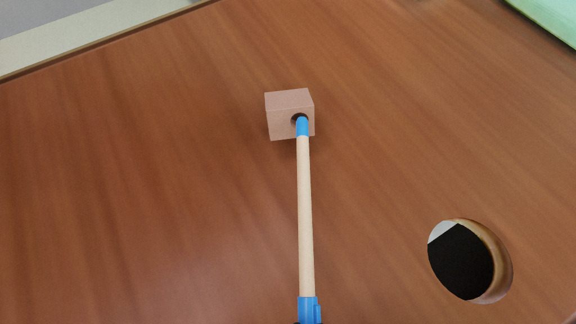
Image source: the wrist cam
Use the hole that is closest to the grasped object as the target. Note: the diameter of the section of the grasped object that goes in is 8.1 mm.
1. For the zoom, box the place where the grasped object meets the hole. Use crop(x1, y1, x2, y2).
crop(250, 60, 360, 170)
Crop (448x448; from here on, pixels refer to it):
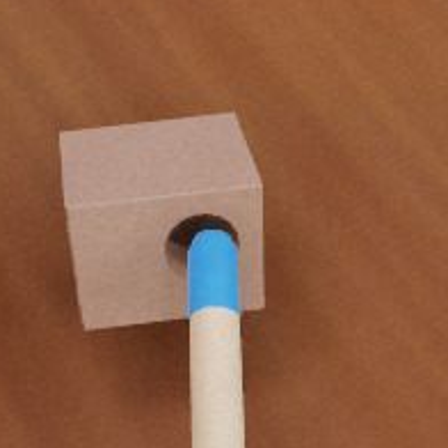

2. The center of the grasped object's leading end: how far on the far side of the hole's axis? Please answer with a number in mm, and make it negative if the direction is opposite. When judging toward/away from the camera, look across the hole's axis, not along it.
-9.2

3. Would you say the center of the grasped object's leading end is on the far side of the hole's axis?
no

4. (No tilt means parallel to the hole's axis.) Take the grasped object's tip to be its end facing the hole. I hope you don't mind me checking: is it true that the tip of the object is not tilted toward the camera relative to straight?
No

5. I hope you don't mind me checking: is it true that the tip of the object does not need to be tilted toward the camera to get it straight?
Yes

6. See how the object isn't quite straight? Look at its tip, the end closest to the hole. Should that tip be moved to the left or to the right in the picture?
Left

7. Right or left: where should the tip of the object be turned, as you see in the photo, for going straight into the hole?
left
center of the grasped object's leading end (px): (212, 239)
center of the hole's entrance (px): (202, 248)
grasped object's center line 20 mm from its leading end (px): (215, 351)
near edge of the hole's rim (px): (193, 215)
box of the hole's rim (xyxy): [164, 214, 240, 281]
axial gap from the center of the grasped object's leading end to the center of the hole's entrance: 13.8 mm
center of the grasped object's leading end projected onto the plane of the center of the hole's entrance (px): (200, 199)
